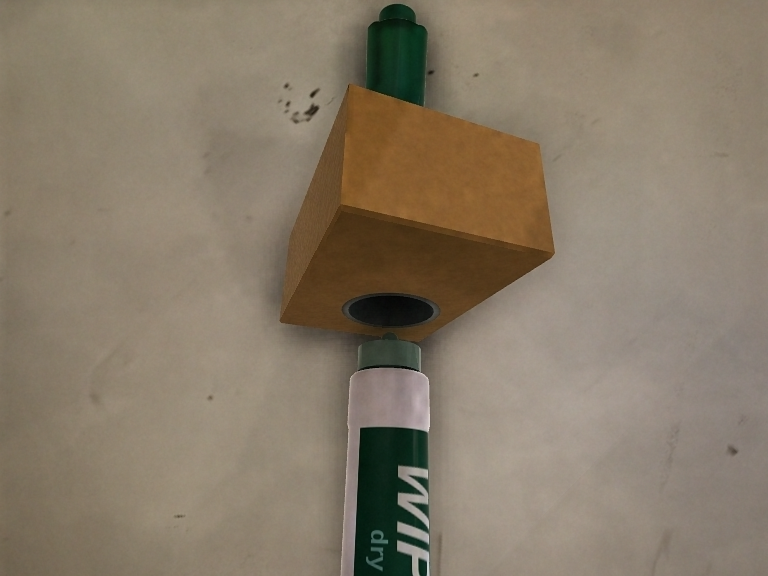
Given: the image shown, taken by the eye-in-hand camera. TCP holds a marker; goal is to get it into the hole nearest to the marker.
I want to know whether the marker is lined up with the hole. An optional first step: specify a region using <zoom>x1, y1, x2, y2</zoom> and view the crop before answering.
<zoom>170, 196, 550, 576</zoom>
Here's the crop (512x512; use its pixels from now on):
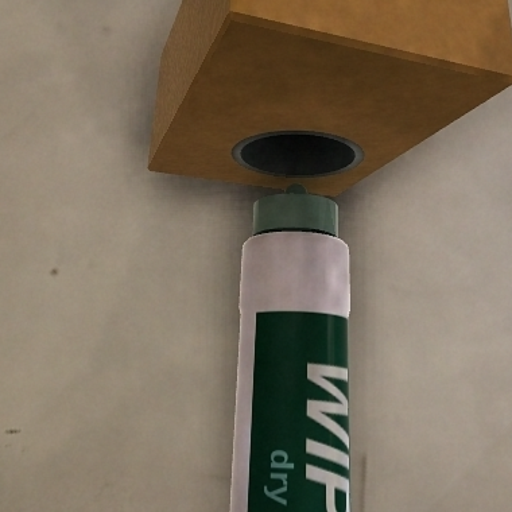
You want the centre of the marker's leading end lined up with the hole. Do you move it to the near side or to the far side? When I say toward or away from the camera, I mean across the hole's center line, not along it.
Near side
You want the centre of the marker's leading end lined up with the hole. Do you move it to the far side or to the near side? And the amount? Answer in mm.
Near side, 9 mm
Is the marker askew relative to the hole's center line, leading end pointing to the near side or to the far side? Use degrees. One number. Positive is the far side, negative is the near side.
1
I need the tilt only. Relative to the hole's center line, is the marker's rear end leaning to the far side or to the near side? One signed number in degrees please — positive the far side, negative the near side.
-1
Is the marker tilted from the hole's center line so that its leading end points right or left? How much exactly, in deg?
0°
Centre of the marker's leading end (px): (295, 183)
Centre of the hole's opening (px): (297, 156)
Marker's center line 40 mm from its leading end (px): (290, 460)
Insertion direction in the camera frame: [0.02, -0.92, 0.40]
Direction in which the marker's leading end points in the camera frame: [0.02, -0.91, 0.42]
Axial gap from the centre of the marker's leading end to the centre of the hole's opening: 1 mm
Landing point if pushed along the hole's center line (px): (296, 176)
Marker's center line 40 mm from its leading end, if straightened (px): (290, 459)
